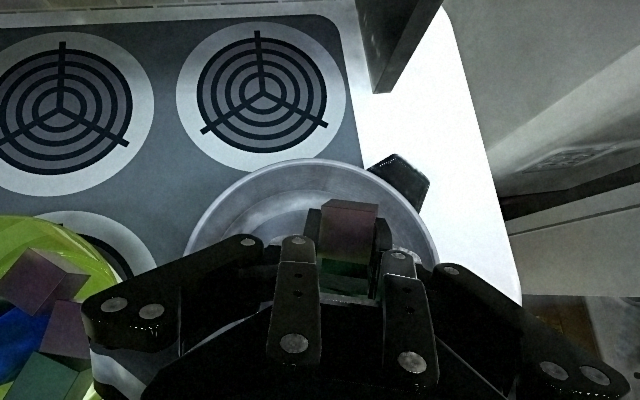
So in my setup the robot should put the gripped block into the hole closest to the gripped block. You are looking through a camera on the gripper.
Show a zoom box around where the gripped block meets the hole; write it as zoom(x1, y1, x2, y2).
zoom(280, 180, 400, 300)
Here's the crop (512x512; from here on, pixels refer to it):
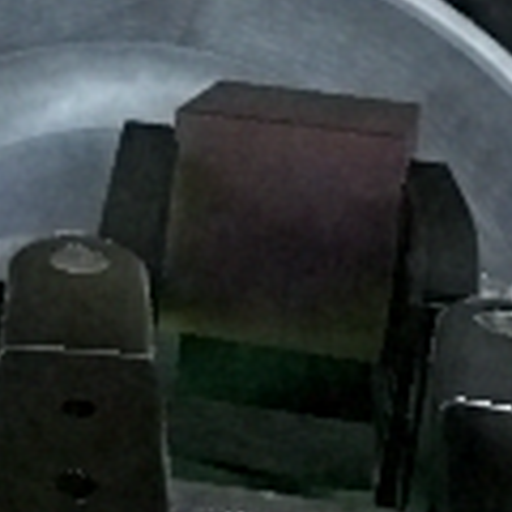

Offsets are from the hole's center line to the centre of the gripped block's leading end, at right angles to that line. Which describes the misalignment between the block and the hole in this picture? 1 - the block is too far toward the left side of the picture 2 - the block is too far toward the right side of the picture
1

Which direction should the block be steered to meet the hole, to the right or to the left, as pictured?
It should be steered to the right.

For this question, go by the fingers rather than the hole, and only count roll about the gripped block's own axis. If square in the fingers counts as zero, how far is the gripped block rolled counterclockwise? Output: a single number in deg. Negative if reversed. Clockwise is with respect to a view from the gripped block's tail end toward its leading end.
-10

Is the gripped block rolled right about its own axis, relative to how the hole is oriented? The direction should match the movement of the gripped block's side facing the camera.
no

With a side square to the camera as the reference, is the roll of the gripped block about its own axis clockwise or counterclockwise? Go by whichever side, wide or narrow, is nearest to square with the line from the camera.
clockwise
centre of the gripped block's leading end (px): (283, 315)
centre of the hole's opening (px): (284, 374)
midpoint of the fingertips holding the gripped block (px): (276, 225)
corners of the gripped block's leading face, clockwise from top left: (200, 274), (398, 303), (381, 365), (155, 329)
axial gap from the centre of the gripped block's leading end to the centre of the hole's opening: 7.7 mm
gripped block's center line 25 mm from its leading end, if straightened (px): (316, 108)
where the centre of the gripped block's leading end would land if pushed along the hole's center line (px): (273, 378)
